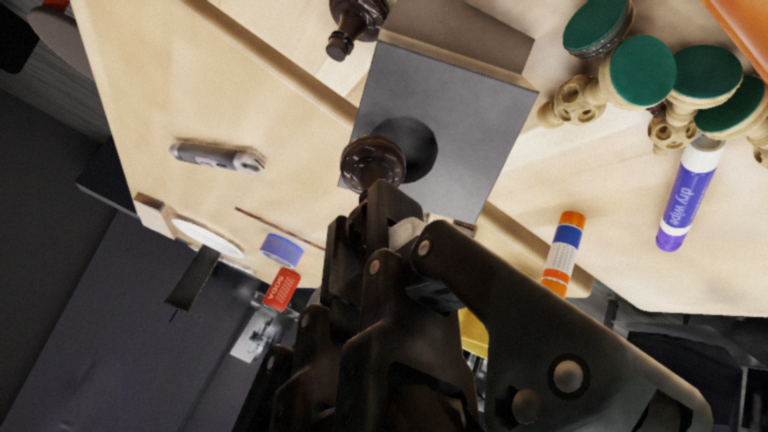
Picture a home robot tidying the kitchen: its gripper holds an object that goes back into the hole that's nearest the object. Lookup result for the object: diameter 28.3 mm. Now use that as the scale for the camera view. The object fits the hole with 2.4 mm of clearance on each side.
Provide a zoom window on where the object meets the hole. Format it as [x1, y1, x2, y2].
[270, 10, 510, 250]
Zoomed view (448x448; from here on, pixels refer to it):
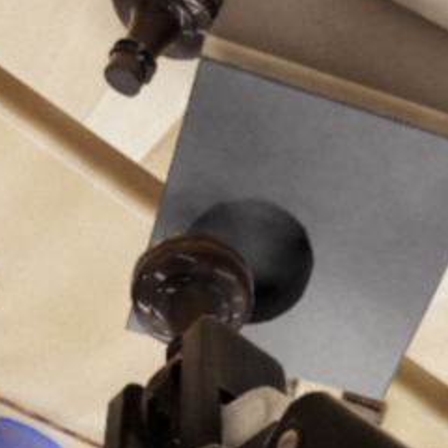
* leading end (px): x=191, y=283
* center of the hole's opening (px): x=245, y=263
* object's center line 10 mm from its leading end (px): x=192, y=308
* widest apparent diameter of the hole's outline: 135 px
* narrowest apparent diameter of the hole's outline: 125 px
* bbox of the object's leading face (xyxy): [131, 230, 252, 332]
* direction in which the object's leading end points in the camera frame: [-0.04, -0.65, 0.76]
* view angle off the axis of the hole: 22°
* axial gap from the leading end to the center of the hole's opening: 13 mm
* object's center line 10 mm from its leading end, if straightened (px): x=189, y=301
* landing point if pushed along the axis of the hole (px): x=194, y=262

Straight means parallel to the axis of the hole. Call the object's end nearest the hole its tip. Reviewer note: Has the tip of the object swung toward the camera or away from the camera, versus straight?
The tip has swung 10° toward the camera.

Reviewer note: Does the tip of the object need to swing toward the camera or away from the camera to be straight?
The tip needs to swing 10° away from the camera.

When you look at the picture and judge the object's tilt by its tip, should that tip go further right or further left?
The tip should go further right.
